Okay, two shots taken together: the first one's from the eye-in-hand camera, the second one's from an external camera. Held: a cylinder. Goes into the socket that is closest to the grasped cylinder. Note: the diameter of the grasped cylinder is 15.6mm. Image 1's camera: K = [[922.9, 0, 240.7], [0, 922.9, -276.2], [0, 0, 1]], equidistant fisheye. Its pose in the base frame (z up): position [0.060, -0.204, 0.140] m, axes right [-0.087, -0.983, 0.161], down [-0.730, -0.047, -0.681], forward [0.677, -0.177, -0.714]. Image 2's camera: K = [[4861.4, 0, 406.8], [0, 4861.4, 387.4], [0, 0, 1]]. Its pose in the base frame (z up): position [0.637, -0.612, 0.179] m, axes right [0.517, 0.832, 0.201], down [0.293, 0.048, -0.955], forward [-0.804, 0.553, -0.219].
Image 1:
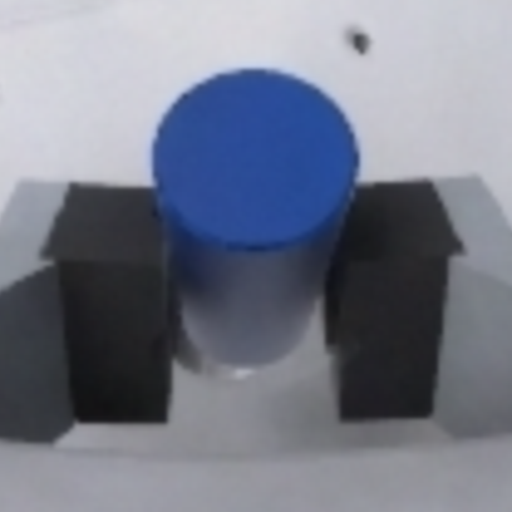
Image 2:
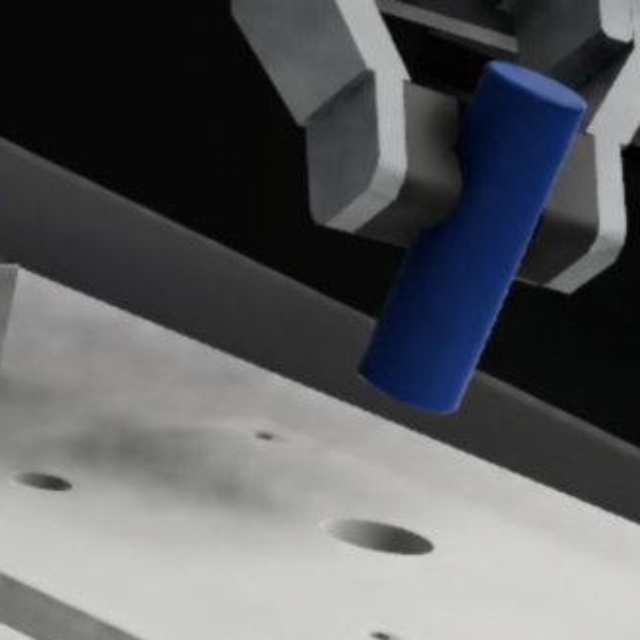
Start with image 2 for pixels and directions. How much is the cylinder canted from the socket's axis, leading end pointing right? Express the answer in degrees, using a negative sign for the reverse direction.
-11
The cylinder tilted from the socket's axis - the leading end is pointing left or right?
Left
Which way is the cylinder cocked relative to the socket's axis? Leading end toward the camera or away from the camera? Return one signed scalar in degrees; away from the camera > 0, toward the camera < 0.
+2
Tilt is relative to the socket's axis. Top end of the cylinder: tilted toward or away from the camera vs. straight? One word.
toward
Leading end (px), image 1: [246, 309]
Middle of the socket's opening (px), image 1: [220, 324]
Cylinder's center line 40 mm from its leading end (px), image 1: [253, 196]
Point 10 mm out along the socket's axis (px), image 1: [231, 316]
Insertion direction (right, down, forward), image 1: [-0.16, 0.68, 0.71]
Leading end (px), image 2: [405, 391]
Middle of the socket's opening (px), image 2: [377, 535]
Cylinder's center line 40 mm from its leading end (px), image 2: [512, 140]
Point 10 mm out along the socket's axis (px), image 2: [391, 470]
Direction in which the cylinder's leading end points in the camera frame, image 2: [-0.38, 0.89, 0.24]
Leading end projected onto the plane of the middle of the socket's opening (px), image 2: [375, 534]
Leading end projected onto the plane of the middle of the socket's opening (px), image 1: [220, 327]
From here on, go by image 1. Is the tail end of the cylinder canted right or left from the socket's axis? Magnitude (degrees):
Left, 9°
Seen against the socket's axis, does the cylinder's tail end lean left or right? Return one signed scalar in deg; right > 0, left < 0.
-9
